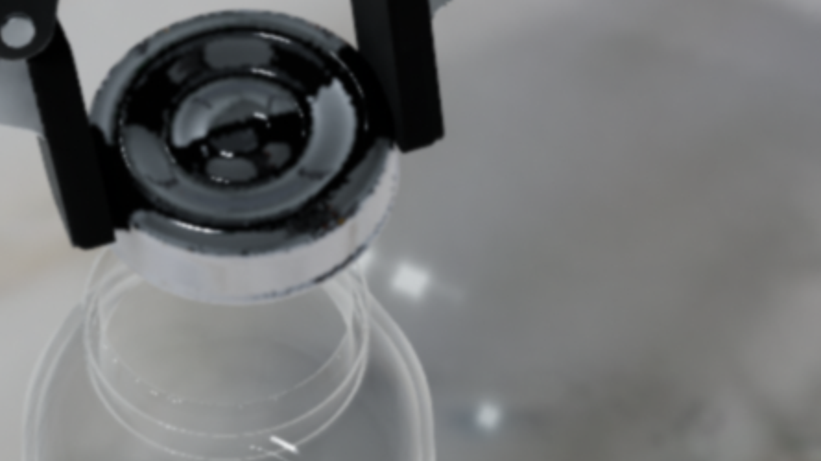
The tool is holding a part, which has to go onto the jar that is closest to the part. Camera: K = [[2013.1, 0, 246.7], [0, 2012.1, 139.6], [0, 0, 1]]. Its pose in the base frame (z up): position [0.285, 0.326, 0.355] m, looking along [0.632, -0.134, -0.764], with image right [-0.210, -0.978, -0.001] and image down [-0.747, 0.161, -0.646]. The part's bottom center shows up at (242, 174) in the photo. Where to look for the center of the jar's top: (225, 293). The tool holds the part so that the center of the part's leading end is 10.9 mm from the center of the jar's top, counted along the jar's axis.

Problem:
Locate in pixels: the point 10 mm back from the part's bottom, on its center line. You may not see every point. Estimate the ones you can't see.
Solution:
(239, 138)
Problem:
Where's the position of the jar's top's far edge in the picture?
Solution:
(224, 182)
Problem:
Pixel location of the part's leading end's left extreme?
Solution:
(87, 180)
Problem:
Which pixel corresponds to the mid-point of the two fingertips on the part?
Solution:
(248, 183)
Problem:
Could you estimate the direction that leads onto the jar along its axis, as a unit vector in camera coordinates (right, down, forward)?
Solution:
[0.00, 0.65, 0.76]
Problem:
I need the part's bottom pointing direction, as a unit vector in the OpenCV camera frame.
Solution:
[0.06, 0.60, 0.80]
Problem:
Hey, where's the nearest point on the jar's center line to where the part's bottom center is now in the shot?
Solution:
(225, 254)
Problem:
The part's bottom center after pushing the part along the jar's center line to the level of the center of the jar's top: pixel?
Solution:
(242, 213)
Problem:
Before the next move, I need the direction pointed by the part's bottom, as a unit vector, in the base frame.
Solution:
[0.05, -0.07, -1.00]
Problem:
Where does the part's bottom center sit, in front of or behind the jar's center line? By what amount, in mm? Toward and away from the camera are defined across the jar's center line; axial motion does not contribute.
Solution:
17.0 mm behind
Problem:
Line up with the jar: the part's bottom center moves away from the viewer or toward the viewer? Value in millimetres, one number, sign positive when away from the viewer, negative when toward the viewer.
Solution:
-17.0
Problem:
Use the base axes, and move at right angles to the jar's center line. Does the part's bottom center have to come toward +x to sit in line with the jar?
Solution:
No
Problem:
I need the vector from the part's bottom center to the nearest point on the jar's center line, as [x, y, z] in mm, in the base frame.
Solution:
[-16.0, 6.4, 0.0]
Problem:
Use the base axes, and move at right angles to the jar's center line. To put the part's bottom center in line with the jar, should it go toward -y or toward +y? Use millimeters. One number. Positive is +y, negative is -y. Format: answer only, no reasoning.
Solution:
6.4
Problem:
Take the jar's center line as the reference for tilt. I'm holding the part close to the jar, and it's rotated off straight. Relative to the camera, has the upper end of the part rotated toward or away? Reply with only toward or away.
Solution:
toward
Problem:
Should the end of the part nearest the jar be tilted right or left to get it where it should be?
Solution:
left
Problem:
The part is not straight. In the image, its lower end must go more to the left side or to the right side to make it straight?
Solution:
left
